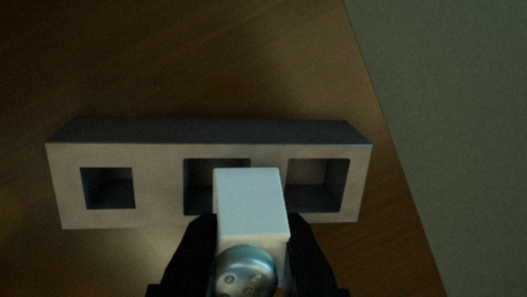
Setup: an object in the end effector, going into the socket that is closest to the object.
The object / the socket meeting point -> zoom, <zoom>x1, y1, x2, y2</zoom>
<zoom>120, 97, 320, 297</zoom>
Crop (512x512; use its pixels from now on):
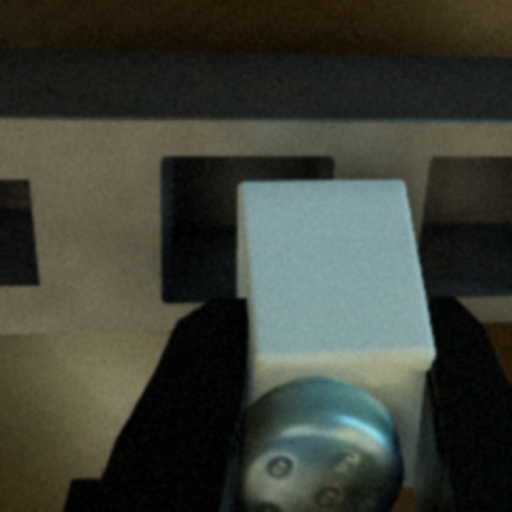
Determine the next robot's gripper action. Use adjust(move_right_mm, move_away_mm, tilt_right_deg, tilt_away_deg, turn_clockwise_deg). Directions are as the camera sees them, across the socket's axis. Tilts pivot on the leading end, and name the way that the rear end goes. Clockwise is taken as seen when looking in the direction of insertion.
adjust(-15.2, -5.6, 1, 0, 1)
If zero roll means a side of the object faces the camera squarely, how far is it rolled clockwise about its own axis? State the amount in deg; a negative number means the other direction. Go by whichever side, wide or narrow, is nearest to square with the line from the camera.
+6
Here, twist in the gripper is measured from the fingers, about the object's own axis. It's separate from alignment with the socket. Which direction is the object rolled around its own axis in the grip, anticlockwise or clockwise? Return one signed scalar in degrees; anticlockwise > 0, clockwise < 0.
+1
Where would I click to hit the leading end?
(318, 250)
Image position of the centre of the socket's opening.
(246, 231)
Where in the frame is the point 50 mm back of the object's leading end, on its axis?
(334, 410)
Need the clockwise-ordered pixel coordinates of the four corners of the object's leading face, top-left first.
(233, 179), (404, 177), (395, 315), (237, 320)
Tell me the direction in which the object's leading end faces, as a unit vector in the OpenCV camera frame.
[-0.10, -0.40, 0.91]
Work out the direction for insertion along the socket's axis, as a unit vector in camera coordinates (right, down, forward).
[-0.13, -0.39, 0.91]
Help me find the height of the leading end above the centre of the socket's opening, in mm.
1 mm
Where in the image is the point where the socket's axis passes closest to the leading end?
(246, 234)
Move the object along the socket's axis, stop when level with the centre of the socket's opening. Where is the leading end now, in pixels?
(318, 248)
